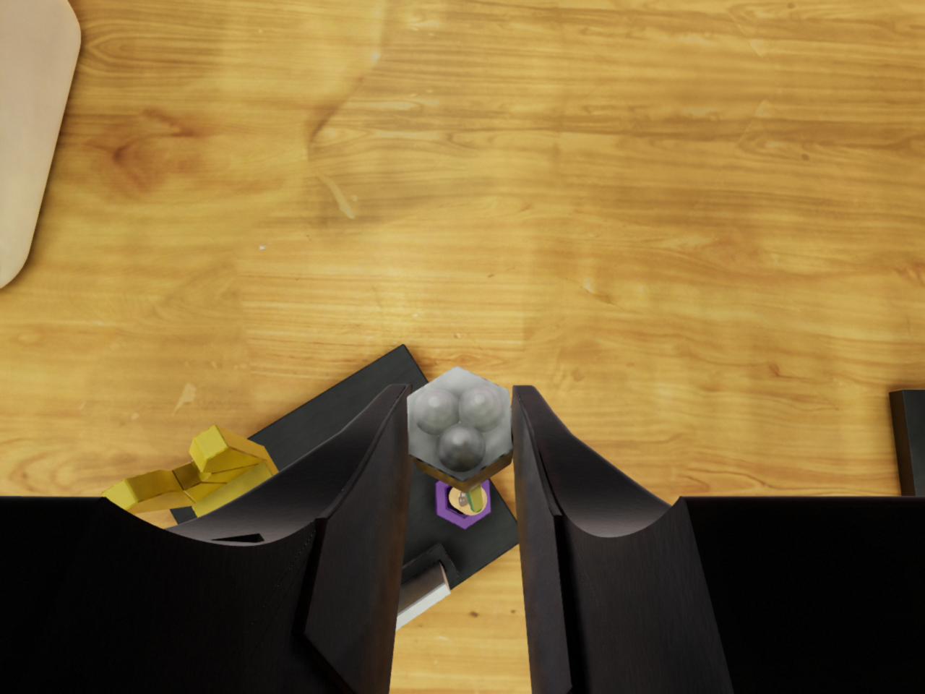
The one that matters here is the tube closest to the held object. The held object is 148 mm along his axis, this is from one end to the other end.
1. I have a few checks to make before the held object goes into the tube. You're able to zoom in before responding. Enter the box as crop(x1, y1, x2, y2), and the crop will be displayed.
crop(420, 460, 520, 560)
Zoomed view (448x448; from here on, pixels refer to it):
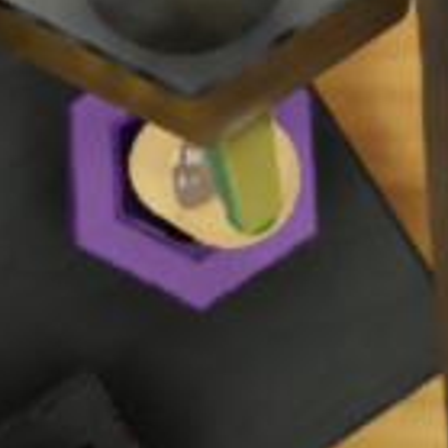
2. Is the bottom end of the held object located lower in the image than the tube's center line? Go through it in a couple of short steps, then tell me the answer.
Leading end at [253, 210], tube at [230, 176]
Gap along the axis ≈ 20.9 mm
Pushed straight in, it lands at [234, 204]
Its miss has a component of 28.5 px toward the bottom of the picture
Scale that way ≈ 11.32 px/mm
Offset = 28.5 / 11.32 = 2.5 mm
So: yes
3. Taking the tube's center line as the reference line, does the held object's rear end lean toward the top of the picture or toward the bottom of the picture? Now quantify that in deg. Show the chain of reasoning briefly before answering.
Leading end at [253, 210]
50 mm back along its center line: [237, 130]
If it were straight, that would be at [313, 230]
The difference has a component of 99.4 px toward the top of the picture
At about 14.99 px/mm, that's 99.4 / 14.99 = 6.6 mm
Its rear end leans asin(6.6 / 50) = 8° that way, so its leading end points toward the bottom of the picture
So: 8 deg up
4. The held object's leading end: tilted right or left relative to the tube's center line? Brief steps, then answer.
Leading end at [253, 210]
50 mm back along its center line: [237, 130]
If it were straight, that would be at [313, 230]
The difference has a component of 74.8 px left
At about 14.59 px/mm, that's 74.8 / 14.59 = 5.1 mm
Its rear end leans asin(5.1 / 50) = 6° that way, so its leading end points right
So: right
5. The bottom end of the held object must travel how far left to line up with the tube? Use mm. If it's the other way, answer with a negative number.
0.3
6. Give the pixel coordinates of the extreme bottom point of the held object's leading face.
[253, 236]
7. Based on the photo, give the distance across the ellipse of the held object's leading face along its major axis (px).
52
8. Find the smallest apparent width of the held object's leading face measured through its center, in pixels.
51
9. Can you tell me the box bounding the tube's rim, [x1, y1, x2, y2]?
[172, 116, 288, 236]
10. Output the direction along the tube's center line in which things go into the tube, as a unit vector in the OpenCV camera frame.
[-0.06, 0.20, 0.98]
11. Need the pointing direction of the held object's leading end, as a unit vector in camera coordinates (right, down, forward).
[0.04, 0.33, 0.94]
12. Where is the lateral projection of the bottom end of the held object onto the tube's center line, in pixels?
[249, 179]
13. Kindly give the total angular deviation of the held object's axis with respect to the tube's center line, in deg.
10
